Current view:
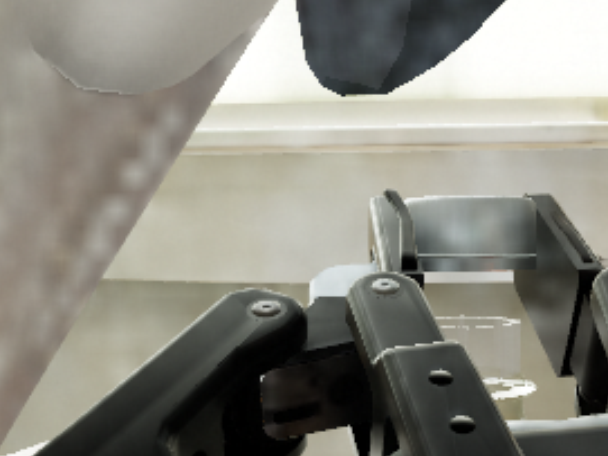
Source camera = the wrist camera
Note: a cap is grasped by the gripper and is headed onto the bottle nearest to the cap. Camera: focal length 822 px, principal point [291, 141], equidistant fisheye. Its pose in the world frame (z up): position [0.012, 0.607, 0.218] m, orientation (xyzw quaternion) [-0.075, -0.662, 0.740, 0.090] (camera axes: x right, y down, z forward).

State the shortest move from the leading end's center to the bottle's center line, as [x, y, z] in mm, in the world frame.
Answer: [-0.5, -2.0, 0.0]

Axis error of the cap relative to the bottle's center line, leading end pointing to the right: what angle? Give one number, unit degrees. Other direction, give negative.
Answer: 0

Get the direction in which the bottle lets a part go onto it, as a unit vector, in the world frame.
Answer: [0.00, 0.00, -1.00]
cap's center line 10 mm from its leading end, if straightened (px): [466, 220]
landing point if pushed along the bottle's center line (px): [466, 322]
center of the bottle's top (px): [464, 321]

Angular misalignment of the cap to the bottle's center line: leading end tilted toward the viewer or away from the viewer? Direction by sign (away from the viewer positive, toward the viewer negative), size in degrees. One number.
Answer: -1
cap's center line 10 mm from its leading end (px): [466, 220]
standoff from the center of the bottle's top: 11 mm

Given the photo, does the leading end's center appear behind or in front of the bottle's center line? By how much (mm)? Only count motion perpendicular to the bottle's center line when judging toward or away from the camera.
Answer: Can't tell exactly from this view: somewhere between 13 mm in front and 5 mm behind. I'd look again from closer, or from another side.
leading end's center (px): [466, 269]

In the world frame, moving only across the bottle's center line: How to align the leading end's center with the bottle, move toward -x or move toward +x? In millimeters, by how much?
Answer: -x, 1 mm
